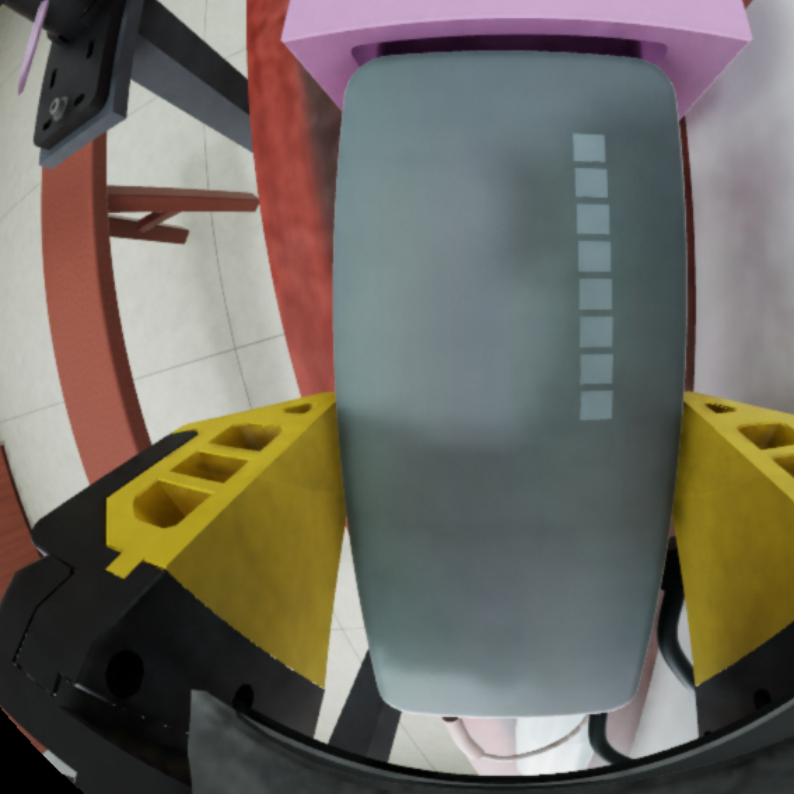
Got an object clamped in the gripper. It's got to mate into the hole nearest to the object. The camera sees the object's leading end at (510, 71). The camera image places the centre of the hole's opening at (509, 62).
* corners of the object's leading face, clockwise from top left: (363, 53), (657, 56), (630, 97), (388, 96)
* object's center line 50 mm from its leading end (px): (510, 291)
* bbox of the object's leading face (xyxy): [363, 53, 657, 97]
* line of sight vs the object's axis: 62°
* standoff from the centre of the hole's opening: 3.5 mm
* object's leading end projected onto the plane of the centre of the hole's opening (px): (510, 58)
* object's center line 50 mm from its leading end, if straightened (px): (513, 290)
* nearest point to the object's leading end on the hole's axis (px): (509, 74)

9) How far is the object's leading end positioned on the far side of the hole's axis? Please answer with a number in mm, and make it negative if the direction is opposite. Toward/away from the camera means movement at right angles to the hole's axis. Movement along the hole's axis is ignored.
-1.7

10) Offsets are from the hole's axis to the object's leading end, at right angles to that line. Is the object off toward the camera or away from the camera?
toward the camera

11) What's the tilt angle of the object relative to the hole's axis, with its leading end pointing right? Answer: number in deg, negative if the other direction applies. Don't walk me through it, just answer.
1

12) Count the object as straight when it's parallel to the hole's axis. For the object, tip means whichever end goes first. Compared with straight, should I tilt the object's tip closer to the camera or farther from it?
Farther from the camera.

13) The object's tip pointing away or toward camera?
toward
